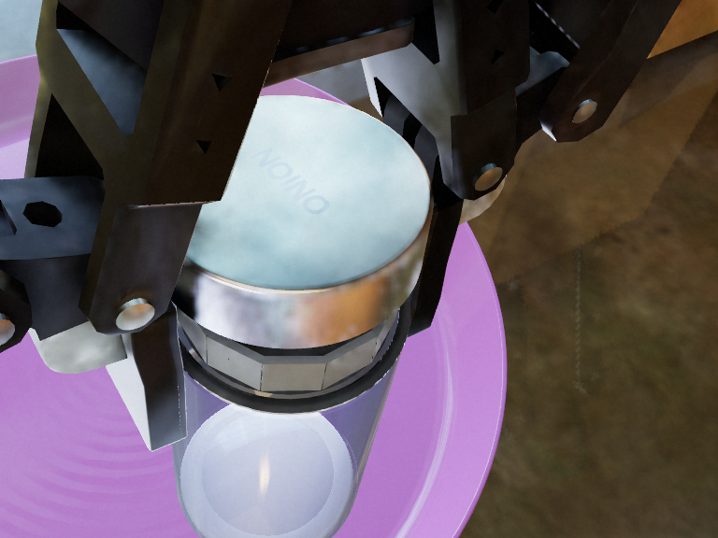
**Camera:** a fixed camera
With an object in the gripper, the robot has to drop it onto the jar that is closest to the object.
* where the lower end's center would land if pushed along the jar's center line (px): (286, 258)
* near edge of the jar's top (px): (280, 365)

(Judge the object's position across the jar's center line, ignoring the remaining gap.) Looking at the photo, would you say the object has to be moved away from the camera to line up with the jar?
No

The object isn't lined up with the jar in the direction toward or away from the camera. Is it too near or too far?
Too far

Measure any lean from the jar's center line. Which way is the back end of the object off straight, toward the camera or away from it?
Away from the camera, by 7°.

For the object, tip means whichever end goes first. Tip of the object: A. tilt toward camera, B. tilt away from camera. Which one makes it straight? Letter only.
B
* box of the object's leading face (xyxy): [149, 150, 422, 349]
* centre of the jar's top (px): (290, 265)
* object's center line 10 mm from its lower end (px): (290, 195)
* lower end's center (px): (288, 240)
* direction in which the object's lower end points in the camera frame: [-0.09, 0.66, 0.74]
